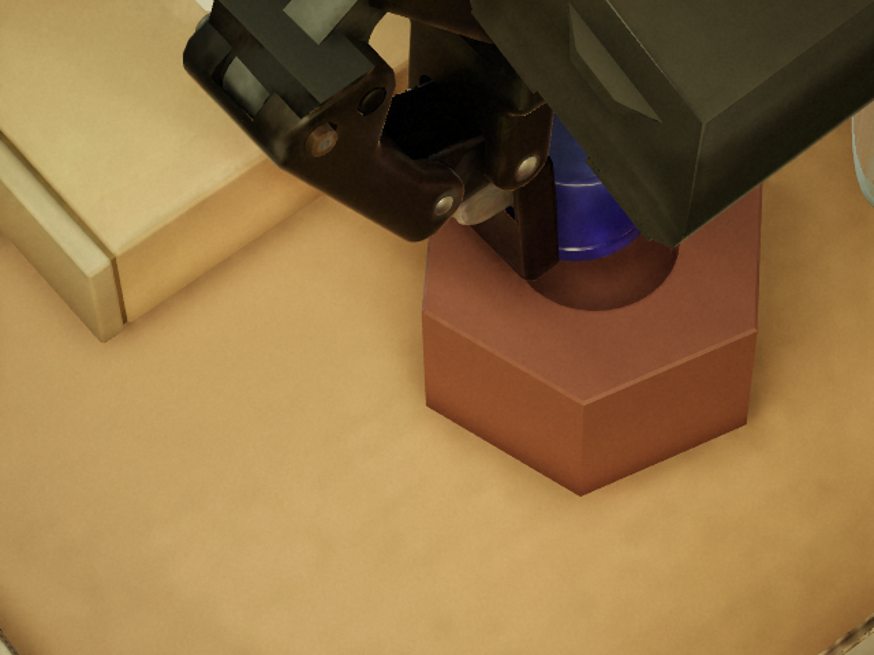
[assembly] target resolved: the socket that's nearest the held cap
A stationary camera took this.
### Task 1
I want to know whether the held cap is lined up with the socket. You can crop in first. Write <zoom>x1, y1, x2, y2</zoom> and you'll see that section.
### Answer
<zoom>400, 100, 710, 410</zoom>
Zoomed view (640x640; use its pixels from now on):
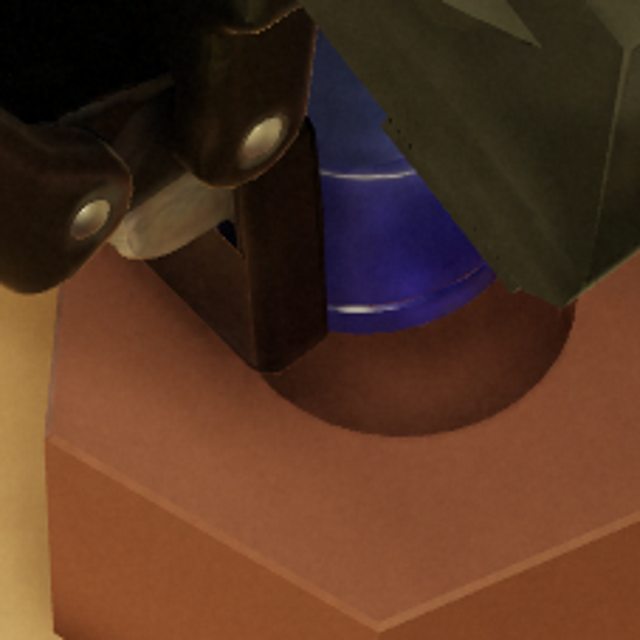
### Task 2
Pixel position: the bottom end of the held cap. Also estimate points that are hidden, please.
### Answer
x=368, y=208
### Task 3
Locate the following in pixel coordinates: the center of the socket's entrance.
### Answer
x=401, y=286
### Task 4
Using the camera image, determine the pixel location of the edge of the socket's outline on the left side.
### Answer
x=224, y=280
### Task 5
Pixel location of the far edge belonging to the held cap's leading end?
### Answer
x=373, y=80
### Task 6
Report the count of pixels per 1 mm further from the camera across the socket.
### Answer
9.4
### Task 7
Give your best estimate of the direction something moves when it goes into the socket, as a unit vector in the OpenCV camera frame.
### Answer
[0.02, 0.51, 0.86]
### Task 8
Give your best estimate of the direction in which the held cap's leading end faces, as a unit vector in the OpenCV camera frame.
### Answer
[0.09, 0.58, 0.81]
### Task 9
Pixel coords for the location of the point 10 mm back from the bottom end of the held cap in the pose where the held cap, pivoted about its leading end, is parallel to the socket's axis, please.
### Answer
x=370, y=147
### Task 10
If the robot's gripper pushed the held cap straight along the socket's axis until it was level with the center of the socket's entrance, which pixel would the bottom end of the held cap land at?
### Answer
x=367, y=239
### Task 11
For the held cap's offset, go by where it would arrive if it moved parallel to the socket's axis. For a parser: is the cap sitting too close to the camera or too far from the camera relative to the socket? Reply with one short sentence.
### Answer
It is too far from the camera.
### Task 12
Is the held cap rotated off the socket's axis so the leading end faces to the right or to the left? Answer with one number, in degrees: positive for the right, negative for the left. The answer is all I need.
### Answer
4
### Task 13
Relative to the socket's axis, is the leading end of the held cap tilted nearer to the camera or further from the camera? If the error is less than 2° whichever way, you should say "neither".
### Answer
Nearer
